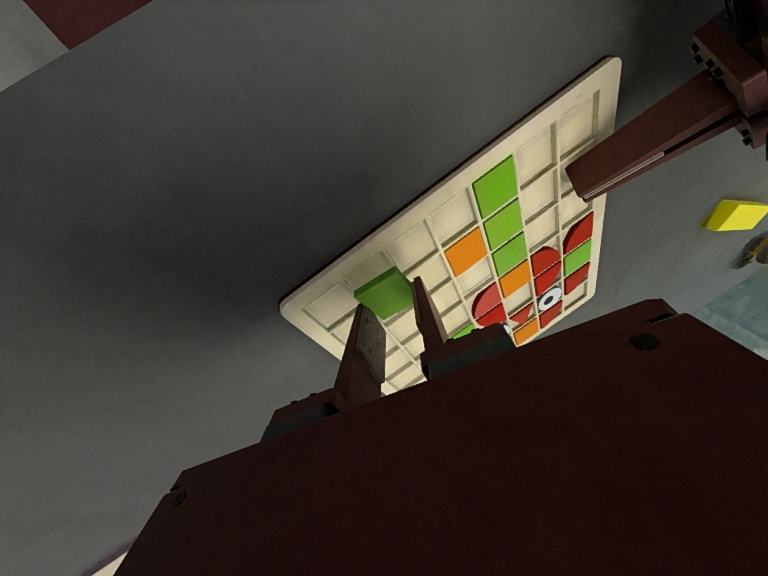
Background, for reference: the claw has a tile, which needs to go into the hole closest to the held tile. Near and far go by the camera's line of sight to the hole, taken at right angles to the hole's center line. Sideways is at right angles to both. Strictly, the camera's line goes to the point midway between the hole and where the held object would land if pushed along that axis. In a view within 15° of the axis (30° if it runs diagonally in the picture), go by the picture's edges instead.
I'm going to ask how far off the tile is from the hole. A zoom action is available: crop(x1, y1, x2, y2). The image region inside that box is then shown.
crop(330, 180, 460, 310)
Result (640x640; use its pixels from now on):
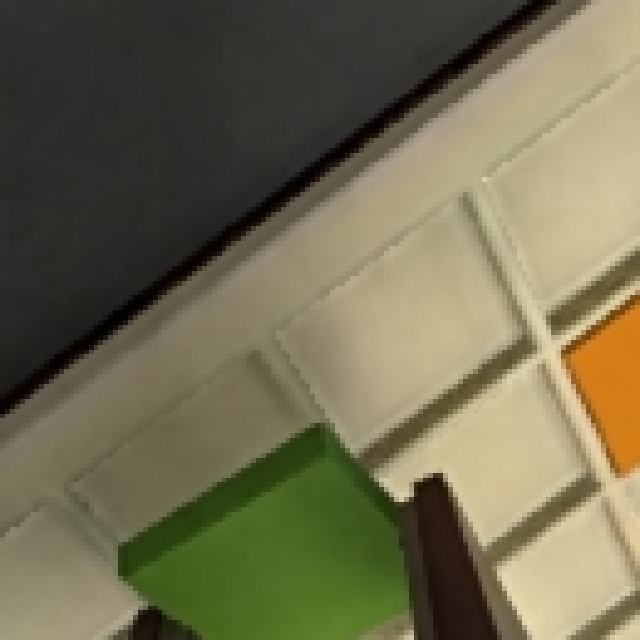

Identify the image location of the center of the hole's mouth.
[215, 487]

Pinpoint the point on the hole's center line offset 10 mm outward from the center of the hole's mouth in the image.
[246, 535]

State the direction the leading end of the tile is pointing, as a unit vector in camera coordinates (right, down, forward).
[-0.14, -0.70, 0.70]

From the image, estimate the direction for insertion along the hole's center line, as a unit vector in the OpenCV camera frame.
[-0.39, -0.57, 0.73]

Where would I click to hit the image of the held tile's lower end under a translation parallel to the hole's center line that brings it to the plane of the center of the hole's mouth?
[220, 456]

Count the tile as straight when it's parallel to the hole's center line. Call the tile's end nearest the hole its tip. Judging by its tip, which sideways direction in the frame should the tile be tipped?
Left

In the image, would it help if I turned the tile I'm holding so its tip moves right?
No

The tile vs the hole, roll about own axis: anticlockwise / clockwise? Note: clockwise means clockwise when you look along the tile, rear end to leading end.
Anticlockwise

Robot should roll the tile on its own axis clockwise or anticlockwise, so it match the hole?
clockwise

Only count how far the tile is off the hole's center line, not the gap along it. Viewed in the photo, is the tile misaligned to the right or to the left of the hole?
Right

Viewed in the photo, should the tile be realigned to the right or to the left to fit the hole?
Left

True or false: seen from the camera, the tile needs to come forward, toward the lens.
False

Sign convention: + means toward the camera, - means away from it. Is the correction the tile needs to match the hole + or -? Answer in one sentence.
The correction is -.

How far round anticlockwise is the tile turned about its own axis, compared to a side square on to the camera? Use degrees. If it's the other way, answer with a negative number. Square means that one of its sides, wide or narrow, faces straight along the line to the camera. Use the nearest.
+26
